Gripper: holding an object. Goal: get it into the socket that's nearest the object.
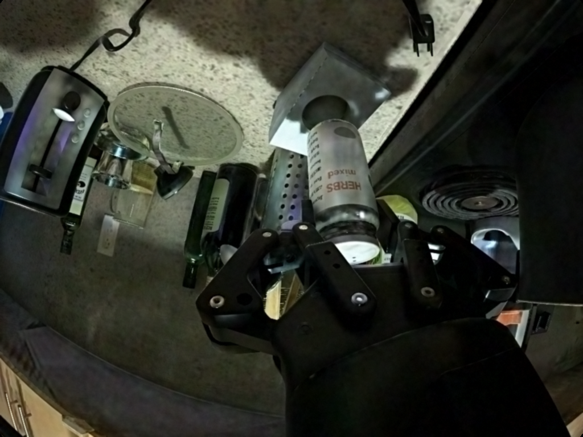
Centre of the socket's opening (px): (326, 115)
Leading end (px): (333, 138)
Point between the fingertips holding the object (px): (341, 210)
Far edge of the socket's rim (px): (331, 132)
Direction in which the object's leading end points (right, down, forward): [0.00, -0.87, 0.50]
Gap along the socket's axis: 32.7 mm
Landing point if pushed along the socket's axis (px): (326, 115)
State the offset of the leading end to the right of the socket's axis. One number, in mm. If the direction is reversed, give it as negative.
-0.1
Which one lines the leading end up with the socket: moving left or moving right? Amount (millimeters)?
0.1 mm right
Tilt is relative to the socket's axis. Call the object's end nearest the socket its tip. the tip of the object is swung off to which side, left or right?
right
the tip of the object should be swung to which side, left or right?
left
